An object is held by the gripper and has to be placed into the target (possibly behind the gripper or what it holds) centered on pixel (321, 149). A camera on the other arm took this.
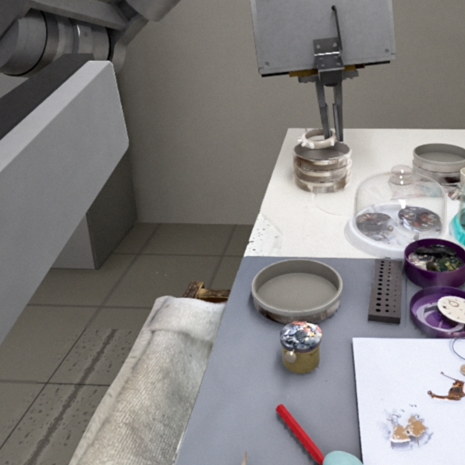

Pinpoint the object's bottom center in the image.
(319, 142)
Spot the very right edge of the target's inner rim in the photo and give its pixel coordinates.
(349, 149)
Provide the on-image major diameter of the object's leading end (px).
34 px
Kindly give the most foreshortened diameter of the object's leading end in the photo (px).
14 px
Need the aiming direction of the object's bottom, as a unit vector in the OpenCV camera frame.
[0.08, 0.91, 0.40]
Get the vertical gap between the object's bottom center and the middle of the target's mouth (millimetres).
8 mm
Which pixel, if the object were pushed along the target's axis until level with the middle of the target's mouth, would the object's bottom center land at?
(319, 148)
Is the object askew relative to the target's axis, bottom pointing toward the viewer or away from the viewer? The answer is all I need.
away
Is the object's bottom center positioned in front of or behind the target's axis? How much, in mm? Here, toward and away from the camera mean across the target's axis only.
Hard to tell from this view: probably between 7 mm in front and 7 mm behind. I'd look again from closer, or from another side.
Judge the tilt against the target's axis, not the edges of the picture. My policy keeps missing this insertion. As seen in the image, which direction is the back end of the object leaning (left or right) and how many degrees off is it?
Left, 4 degrees
